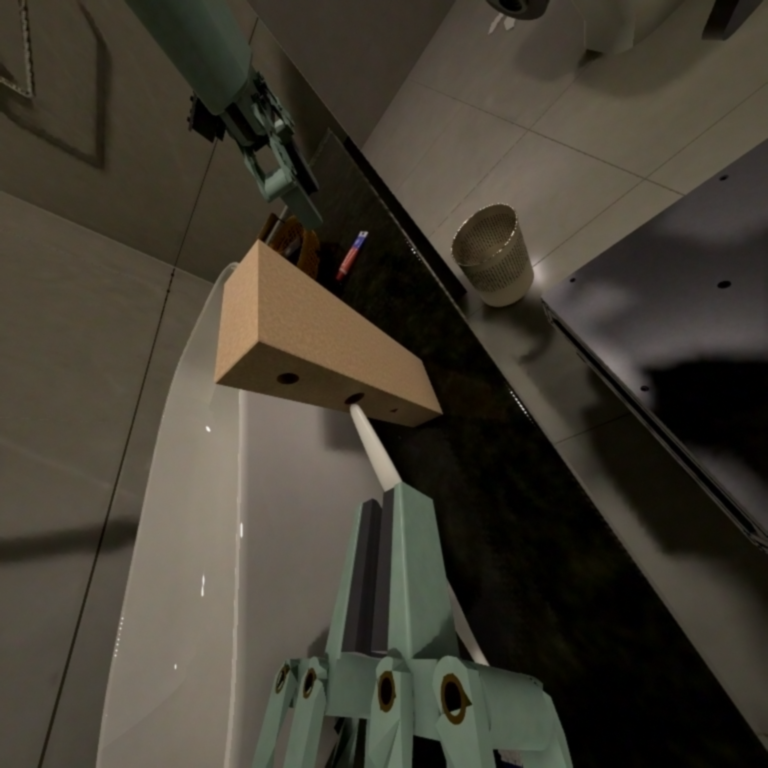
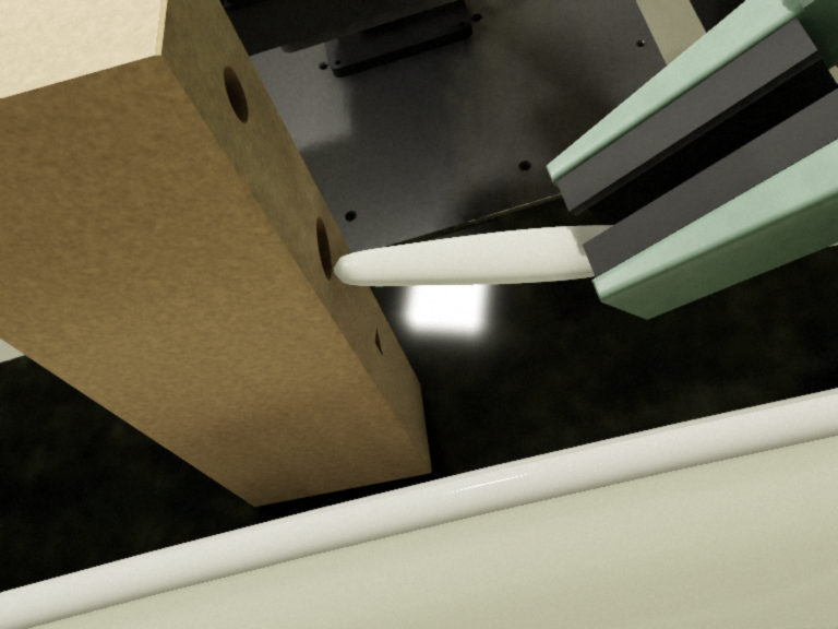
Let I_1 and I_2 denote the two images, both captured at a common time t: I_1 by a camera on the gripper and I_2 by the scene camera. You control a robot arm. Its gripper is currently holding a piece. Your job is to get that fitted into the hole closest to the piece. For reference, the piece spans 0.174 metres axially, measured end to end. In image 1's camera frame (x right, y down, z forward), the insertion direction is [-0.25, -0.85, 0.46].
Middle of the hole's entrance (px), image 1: [354, 398]
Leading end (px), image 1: [352, 404]
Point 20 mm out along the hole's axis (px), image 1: [361, 433]
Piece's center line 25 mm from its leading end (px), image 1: [372, 444]
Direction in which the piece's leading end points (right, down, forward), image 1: [-0.46, -0.86, 0.21]
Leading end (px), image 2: [333, 270]
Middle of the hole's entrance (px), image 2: [324, 247]
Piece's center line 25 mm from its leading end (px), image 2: [455, 261]
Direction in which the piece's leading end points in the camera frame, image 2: [-0.98, 0.09, -0.18]
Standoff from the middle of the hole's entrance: 1.0 mm
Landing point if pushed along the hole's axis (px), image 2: [329, 271]
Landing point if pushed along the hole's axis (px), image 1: [352, 402]
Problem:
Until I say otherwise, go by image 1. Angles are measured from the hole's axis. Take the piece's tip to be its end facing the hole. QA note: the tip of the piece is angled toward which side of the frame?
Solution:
Left
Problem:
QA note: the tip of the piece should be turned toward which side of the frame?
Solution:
Right
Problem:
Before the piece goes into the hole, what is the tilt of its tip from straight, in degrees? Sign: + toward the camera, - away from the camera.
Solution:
+13.1°
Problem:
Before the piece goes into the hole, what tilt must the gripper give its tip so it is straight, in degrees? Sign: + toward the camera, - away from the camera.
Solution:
-13.1°
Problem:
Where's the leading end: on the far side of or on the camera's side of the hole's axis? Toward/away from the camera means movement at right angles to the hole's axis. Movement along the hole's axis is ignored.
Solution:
Far side
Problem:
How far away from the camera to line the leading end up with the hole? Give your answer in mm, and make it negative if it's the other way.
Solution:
-4.6
